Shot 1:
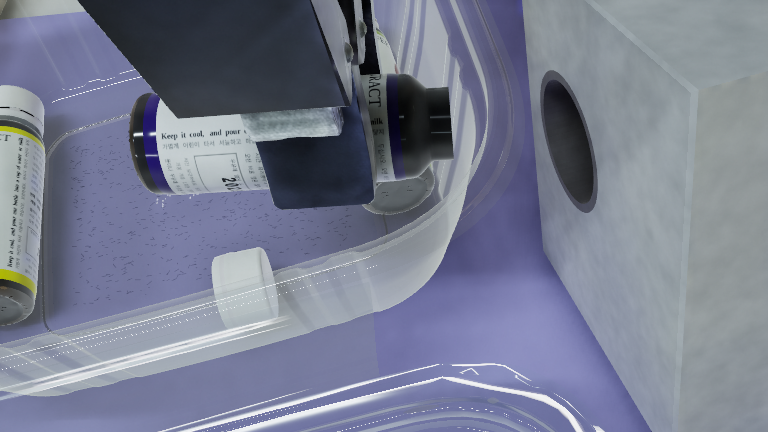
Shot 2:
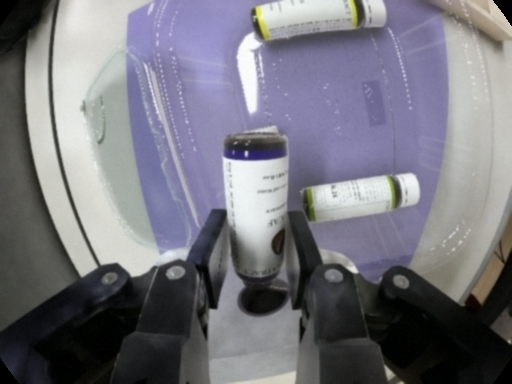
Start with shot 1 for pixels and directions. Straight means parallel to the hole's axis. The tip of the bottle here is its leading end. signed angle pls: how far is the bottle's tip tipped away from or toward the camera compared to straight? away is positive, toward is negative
-8°

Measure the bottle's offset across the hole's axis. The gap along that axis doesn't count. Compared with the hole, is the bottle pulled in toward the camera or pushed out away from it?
Pulled in

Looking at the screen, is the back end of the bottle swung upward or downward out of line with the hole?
upward

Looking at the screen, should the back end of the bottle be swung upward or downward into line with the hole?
downward

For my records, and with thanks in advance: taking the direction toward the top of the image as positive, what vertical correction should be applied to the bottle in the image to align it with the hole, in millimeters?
-11 mm

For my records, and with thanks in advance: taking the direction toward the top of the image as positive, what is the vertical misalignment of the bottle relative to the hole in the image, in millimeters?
+11 mm
